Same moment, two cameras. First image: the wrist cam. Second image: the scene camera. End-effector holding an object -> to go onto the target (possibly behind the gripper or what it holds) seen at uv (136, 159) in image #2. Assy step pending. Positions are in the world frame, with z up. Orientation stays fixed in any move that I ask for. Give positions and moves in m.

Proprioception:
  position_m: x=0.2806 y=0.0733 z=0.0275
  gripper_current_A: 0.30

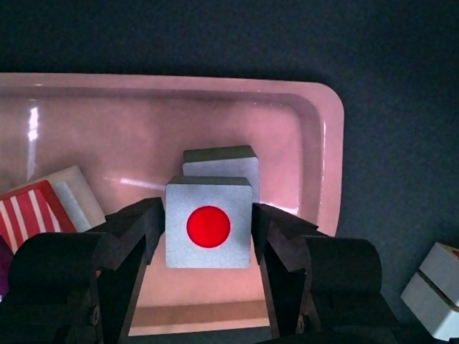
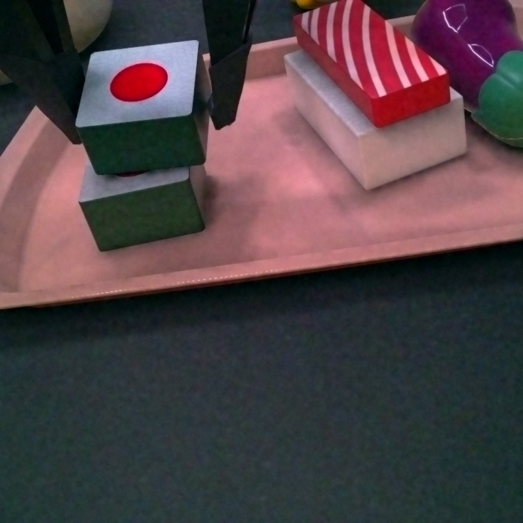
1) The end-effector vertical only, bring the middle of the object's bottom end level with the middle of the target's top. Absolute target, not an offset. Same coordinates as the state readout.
x=0.2806 y=0.0733 z=0.0224
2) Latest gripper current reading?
0.30 A
